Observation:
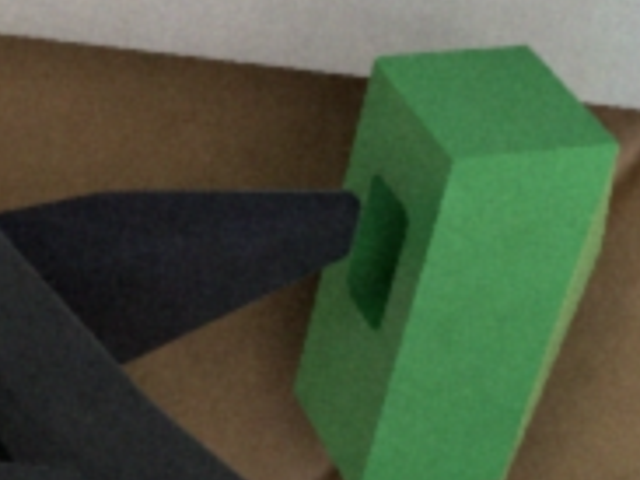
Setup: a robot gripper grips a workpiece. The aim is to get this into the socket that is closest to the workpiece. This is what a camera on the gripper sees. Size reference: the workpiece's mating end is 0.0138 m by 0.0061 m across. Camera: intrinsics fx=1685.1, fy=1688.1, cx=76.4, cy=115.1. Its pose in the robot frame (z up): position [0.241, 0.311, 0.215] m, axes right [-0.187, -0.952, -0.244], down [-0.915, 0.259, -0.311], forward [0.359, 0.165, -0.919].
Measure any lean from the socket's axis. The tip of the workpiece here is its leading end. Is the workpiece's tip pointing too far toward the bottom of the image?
No

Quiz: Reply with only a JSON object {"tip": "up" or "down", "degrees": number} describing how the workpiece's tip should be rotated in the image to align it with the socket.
{"tip": "down", "degrees": 7}

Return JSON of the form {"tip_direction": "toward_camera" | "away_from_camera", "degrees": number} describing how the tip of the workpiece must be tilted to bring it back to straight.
{"tip_direction": "away_from_camera", "degrees": 4}

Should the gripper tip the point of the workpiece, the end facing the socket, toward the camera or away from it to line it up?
Away from it

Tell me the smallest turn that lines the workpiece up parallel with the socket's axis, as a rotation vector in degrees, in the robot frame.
[5, 3, -5]

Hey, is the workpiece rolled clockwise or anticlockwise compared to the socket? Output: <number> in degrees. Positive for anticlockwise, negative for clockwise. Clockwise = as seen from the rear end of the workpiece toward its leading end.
-9

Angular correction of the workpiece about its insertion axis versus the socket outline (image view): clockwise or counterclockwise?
counterclockwise

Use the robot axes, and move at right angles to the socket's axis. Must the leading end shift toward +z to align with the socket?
no

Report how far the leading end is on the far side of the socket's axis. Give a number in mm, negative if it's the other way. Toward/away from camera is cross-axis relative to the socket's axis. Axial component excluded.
-1.6

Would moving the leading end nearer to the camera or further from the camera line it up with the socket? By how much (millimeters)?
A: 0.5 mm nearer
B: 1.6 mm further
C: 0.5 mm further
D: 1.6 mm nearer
B

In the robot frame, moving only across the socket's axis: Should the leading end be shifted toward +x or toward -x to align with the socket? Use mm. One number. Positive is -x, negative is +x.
+2.9

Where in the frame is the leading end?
(355, 221)

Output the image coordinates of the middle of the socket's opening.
(376, 253)

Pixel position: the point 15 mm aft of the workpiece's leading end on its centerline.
(219, 254)

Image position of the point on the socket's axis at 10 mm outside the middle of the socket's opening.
(288, 263)

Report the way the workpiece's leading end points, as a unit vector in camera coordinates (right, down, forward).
[0.95, -0.21, 0.25]

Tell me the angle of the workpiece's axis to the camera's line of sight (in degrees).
67°

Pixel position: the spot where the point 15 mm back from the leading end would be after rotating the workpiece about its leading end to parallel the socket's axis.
(219, 235)

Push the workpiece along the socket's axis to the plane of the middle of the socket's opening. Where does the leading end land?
(379, 218)

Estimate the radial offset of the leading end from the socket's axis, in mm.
3.9 mm
